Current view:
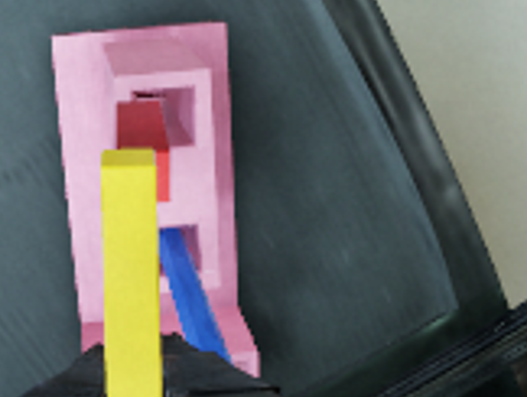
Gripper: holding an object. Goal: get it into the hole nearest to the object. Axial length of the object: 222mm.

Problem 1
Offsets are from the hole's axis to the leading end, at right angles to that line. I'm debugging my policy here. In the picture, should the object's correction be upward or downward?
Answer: Downward

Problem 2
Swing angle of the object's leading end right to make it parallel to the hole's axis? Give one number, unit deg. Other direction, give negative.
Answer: -3.7

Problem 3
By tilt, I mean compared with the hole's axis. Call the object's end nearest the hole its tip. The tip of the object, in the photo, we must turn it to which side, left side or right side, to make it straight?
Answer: left

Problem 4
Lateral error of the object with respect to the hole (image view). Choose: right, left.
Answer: Left

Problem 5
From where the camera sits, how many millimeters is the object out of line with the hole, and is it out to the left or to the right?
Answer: 10.8 mm, to the left
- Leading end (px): (138, 122)
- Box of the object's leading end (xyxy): [115, 100, 160, 144]
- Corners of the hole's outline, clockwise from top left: (132, 92), (194, 87), (197, 146), (136, 152)
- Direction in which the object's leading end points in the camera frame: [-0.03, -0.37, 0.93]
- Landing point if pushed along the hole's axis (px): (134, 114)
